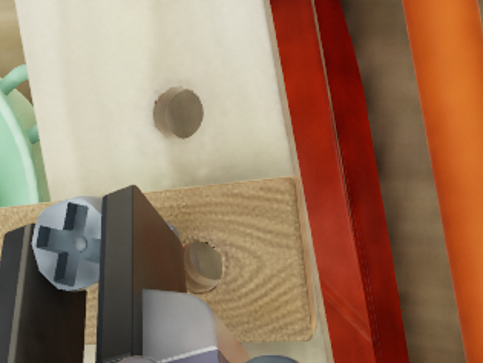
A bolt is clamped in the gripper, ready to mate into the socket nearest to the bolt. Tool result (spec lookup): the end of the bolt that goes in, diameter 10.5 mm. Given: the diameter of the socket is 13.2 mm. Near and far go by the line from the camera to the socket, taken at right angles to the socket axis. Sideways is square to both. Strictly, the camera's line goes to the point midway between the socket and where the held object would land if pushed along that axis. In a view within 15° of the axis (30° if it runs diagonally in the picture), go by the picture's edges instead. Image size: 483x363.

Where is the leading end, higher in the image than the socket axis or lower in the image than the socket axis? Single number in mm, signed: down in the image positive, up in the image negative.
-9.9
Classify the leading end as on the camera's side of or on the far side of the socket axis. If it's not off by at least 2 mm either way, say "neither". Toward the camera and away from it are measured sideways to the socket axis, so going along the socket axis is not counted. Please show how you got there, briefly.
Leading end at (164, 238), socket at (196, 266)
Gap along the axis ≈ 3.5 mm
Pushed straight in, it lands at (169, 237)
Its miss has a component of 11.2 px away from the camera
Scale that way ≈ 3.68 px/mm
Offset = 11.2 / 3.68 = 3.0 mm
Answer: Far side
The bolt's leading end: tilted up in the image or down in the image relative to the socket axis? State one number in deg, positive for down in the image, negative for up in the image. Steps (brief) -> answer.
Leading end at (164, 238)
50 mm back along its center line: (76, 244)
If it were straight, that would be at (79, 272)
The difference has a component of 27.4 px up in the image
At about 5.22 px/mm, that's 27.4 / 5.22 = 5.2 mm
Its tail end leans asin(5.2 / 50) = 6° that way, so its leading end points down in the image
Answer: 6
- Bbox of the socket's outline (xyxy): [172, 241, 222, 292]
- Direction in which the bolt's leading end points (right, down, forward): [0.43, 0.03, 0.90]
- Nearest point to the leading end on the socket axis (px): (192, 269)
